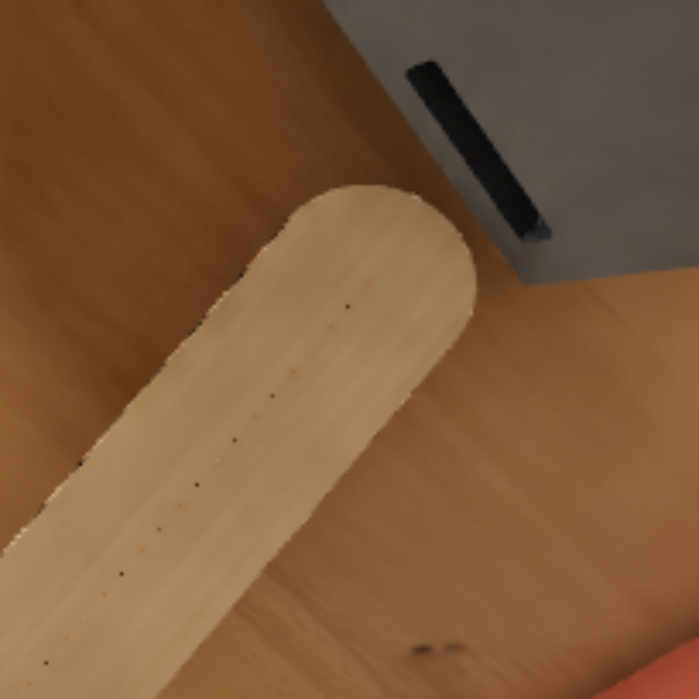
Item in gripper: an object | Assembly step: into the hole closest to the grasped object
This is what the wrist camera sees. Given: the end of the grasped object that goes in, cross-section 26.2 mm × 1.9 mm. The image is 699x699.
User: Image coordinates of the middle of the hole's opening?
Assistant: (480, 156)

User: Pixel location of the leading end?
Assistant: (430, 208)

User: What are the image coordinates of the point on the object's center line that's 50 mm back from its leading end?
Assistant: (184, 494)

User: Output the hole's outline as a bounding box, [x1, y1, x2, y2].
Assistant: [402, 57, 557, 244]

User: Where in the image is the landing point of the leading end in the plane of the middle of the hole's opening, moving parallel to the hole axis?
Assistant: (445, 190)

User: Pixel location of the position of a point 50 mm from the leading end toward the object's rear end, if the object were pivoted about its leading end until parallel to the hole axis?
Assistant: (196, 489)

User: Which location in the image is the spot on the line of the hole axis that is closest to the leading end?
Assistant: (464, 175)

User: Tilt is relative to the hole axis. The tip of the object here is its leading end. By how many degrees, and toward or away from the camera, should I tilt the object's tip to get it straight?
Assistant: 6 degrees, away from the camera.

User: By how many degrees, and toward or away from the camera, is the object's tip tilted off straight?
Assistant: 6 degrees, toward the camera.

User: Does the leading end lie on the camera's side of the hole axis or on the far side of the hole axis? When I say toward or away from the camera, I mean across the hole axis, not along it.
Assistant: Far side

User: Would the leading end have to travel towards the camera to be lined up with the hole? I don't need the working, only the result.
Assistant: Yes

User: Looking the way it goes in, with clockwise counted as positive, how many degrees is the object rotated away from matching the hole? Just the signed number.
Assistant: -22

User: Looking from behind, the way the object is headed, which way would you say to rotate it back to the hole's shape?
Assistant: Clockwise.

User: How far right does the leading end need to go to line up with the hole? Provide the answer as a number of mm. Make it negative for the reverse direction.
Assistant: 0.6

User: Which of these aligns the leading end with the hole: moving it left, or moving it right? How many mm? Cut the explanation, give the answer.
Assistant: Right, 0.6 mm
